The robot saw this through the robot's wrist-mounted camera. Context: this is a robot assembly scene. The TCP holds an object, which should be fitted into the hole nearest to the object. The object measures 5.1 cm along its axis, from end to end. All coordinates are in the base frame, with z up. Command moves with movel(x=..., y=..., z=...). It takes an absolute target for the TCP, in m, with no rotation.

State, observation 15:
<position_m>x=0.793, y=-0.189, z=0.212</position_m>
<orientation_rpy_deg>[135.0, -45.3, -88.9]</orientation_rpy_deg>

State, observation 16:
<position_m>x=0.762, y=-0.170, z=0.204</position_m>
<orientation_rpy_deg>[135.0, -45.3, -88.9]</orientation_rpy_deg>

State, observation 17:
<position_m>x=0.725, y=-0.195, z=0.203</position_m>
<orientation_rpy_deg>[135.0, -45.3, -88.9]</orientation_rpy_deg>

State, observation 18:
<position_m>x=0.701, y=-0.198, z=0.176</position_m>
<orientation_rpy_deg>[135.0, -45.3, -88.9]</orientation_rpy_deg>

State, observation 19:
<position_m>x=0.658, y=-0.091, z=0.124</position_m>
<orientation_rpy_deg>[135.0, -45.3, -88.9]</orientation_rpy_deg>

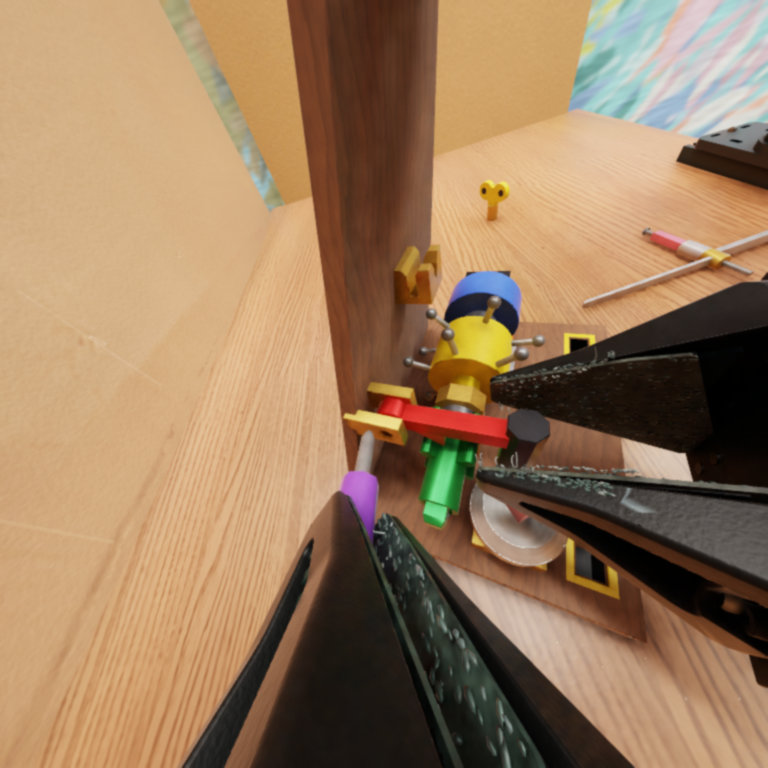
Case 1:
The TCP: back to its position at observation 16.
movel(x=0.762, y=-0.170, z=0.204)

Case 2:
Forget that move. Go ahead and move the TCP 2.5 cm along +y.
movel(x=0.658, y=-0.066, z=0.124)

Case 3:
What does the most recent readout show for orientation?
[135.0, -45.3, -88.9]
